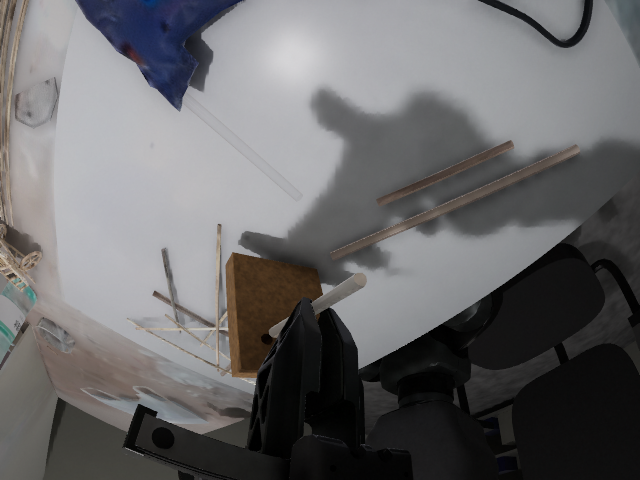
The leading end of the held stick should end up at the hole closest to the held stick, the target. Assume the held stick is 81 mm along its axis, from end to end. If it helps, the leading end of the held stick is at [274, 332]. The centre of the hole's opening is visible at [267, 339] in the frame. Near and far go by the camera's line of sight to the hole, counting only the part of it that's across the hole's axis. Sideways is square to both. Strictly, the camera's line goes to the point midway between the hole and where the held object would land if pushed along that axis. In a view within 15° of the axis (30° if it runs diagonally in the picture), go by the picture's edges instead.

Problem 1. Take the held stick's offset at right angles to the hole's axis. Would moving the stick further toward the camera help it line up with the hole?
No

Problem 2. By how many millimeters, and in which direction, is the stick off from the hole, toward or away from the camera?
5 mm toward the camera

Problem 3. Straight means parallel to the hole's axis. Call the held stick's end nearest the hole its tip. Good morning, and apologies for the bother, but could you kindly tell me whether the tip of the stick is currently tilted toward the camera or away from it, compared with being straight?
Away

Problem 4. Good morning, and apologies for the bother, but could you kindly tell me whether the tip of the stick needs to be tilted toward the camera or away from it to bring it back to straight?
Toward

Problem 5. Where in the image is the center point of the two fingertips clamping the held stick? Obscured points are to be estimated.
[316, 302]

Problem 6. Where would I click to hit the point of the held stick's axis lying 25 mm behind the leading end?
[293, 320]

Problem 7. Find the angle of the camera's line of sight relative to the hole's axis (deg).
34.3

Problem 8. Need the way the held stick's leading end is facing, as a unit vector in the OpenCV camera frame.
[-0.53, 0.47, 0.71]

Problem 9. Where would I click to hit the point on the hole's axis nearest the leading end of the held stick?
[278, 327]

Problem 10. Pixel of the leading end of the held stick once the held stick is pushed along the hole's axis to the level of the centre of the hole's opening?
[262, 343]

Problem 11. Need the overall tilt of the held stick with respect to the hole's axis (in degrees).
10.7
